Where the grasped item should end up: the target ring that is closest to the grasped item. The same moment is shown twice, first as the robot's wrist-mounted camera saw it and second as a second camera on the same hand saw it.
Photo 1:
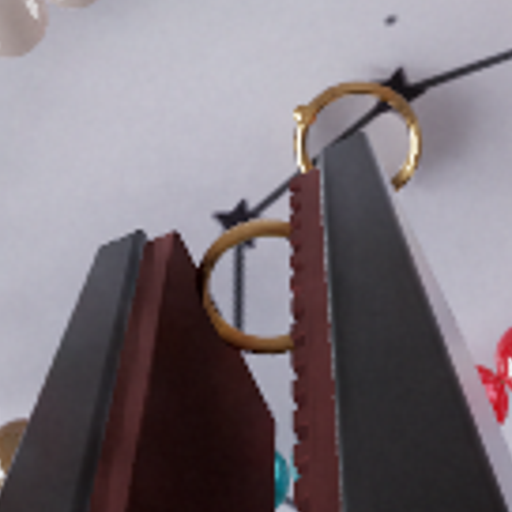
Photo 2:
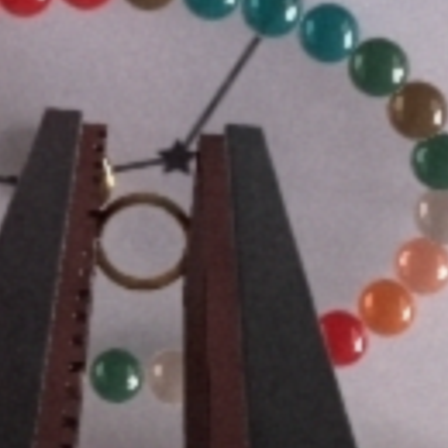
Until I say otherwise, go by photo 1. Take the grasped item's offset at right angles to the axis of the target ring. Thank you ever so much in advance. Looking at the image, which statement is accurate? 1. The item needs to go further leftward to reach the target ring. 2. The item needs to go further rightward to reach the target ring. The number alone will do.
2

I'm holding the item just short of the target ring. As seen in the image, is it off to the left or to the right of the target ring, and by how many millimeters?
To the left, 9 mm

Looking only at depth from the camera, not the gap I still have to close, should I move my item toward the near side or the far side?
Toward the near side.

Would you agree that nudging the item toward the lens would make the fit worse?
No
